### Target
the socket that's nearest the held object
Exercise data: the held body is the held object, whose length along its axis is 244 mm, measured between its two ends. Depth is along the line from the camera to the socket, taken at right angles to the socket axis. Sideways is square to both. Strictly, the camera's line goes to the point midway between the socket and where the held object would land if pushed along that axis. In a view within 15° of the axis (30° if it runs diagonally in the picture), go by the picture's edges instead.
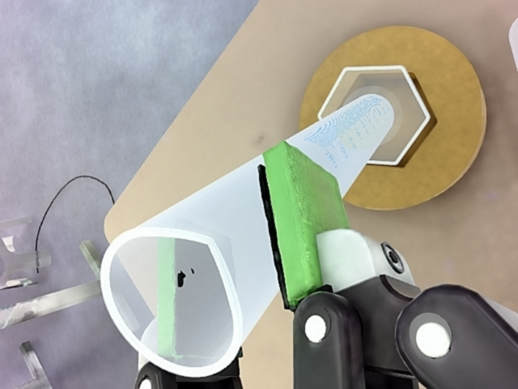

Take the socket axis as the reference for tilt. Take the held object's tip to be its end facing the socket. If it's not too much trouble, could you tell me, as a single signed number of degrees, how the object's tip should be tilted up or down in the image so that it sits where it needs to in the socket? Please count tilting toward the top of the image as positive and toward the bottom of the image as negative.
-11°
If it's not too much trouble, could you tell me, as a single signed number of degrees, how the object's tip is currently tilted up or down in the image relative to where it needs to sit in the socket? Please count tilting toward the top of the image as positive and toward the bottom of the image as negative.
+11°
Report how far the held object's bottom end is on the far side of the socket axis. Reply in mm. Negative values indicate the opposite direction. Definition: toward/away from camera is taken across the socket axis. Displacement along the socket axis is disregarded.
2
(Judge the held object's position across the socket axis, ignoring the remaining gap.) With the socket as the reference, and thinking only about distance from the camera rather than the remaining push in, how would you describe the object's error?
Further from the camera than the target
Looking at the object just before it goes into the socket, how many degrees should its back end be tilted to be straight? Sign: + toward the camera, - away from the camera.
-12°
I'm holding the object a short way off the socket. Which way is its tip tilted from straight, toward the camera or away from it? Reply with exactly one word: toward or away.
away
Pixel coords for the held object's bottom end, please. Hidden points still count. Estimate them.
[371, 116]
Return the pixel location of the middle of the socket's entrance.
[380, 120]
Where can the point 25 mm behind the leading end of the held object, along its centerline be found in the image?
[365, 121]
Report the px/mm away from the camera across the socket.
1.3
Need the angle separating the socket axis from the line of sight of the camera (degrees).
16
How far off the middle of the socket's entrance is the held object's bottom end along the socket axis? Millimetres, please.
Hard to tell from this far: probably 3 to 37 mm. A closer look would help.
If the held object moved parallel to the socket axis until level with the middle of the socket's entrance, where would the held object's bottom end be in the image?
[379, 118]
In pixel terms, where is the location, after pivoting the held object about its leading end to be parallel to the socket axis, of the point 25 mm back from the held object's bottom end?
[360, 112]
